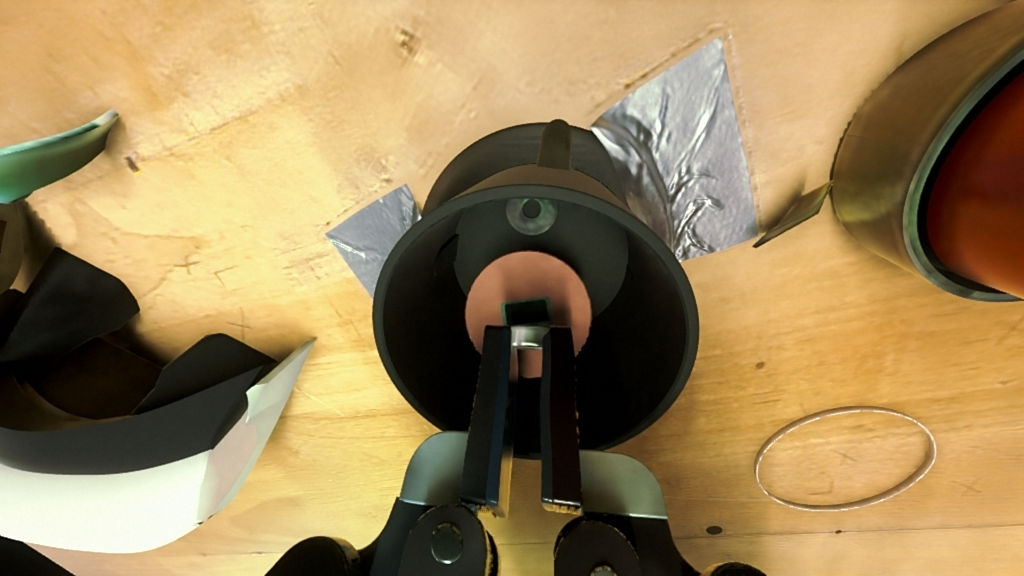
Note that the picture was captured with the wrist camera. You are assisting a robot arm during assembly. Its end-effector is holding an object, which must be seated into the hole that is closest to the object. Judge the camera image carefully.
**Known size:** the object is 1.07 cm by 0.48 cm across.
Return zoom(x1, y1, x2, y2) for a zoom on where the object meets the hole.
zoom(460, 270, 590, 400)
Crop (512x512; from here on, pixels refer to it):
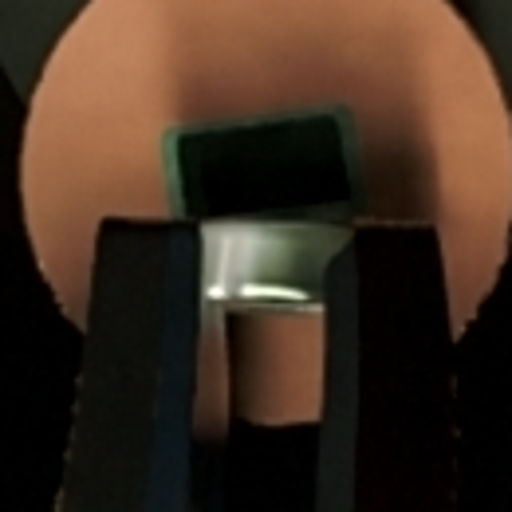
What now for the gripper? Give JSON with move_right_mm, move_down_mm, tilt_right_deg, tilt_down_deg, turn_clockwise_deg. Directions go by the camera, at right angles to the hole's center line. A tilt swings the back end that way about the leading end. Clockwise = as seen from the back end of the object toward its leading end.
{"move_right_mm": -2.8, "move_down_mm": -8.6, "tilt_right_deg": -3, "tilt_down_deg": 11, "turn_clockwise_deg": -10}
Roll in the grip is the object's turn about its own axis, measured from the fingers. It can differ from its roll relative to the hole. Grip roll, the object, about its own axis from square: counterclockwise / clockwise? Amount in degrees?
Clockwise, 2°
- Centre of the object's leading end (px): (289, 285)
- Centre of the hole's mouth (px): (261, 172)
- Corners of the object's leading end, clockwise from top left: (233, 251), (349, 257), (347, 319), (230, 313)
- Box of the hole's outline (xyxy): [173, 112, 352, 230]
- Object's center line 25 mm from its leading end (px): (275, 260)
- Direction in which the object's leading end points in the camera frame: [0.10, 0.22, 0.97]
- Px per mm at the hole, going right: 11.9
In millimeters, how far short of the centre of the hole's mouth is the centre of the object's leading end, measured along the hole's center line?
Hard to tell when looking along the axis: about 0 to 10 mm. A look from the side would settle it.
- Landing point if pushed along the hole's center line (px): (295, 275)
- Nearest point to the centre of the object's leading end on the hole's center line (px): (254, 175)
